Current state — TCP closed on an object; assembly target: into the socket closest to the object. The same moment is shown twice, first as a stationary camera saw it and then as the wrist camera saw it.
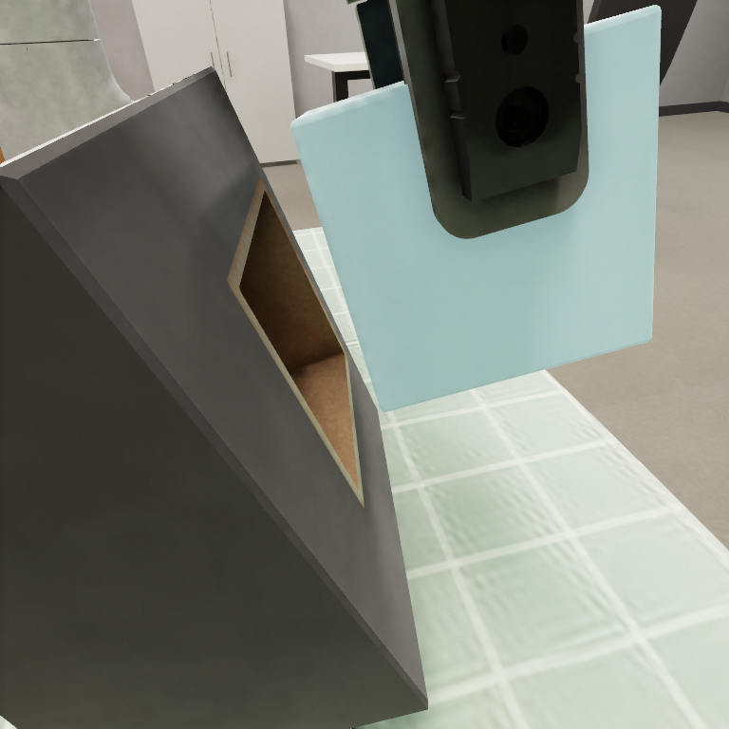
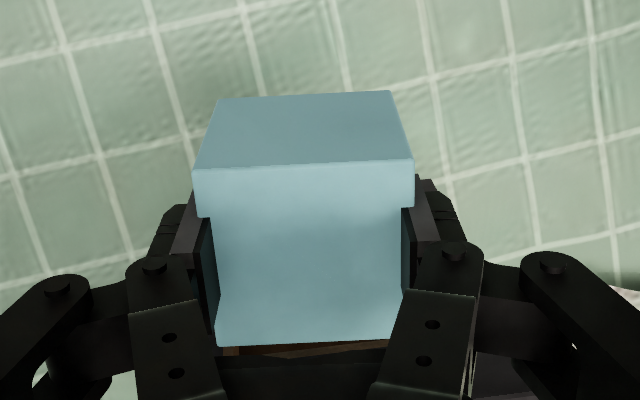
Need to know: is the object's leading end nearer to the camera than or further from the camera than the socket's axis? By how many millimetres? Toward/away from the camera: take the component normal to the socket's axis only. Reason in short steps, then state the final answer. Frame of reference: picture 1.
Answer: Picture 1: leading end at [339, 248], socket at [309, 332]
Picture 2: leading end at [313, 287], socket at [312, 289]
Let g be the gap along the axis, d the offset away from picture 1's camera, and s the offset downward in picture 1
s ≈ -14.5 mm
In picture 1 it looks 11.9 mm out along the axis: 0.98 g + 0.21 d + 0.01 s = 11.9
In picture 2 it looks 0.5 mm across the axis (right is positive): -0.94 d + 0.34 s = 0.5
Solving: g = 13.5 mm, d = -5.8 mm
=> nearer, 5.8 mm

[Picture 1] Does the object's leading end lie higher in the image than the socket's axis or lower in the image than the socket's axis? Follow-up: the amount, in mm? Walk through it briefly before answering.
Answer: Leading end at [339, 248], socket at [309, 332]
Gap along the axis ≈ 13.7 mm
Pushed straight in, it lands at [279, 272]
Its miss has a component of 66.7 px toward the top of the picture
Scale that way ≈ 4.6 px/mm
Offset = 66.7 / 4.6 = 14.5 mm
=> higher, 14.5 mm

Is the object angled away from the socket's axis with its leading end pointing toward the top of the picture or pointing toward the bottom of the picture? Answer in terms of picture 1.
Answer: up

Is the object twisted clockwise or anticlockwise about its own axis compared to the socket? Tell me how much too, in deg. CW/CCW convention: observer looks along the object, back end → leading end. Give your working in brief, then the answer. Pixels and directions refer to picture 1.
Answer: Across its leading end, its midline runs from [298, 115] to [370, 352]
Matched to the socket, that would run from [297, 117] to [369, 345]
So it's rolled about 7° clockwise
=> clockwise, 7°
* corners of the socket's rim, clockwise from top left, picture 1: [264, 189], [344, 353], [358, 491], [238, 288]
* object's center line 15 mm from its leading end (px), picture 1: [408, 228]
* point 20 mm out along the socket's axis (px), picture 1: [391, 301]
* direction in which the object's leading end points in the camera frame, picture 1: [-0.96, 0.27, 0.07]
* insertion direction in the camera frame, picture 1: [-0.93, 0.33, 0.13]
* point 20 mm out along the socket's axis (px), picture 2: [310, 239]
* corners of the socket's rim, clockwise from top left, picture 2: [228, 250], [375, 234], [412, 336], [233, 358]
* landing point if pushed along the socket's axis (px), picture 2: [315, 322]
